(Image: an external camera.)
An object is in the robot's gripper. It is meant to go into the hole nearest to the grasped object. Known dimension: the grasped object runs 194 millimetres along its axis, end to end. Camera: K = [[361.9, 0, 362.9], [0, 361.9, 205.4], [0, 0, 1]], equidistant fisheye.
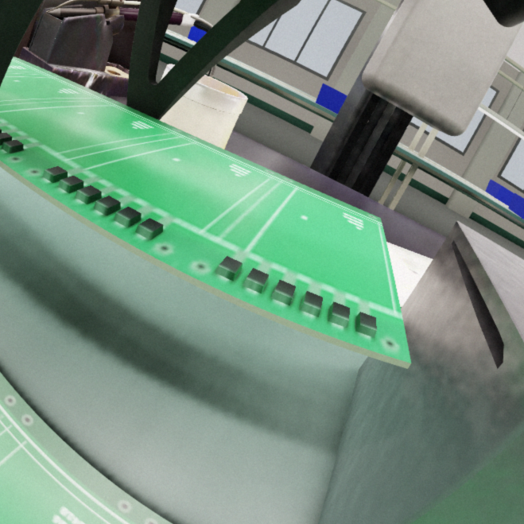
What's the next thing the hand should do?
Tilt the object's back end 6.3 degrees toward the top of the picture and 7.9 degrees away from the viewer, pivoting on its leading end. Move the object 5.9 mm toward the top of the picture and 3.9 mm away from the viewer. Then push it straight in.
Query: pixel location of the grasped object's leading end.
[389, 263]
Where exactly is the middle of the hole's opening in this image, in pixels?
[468, 281]
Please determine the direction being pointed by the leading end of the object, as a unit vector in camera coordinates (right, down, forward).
[0.91, 0.40, 0.12]
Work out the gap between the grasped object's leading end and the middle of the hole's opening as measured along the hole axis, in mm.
22.0 mm
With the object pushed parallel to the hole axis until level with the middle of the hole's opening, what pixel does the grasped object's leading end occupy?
[461, 303]
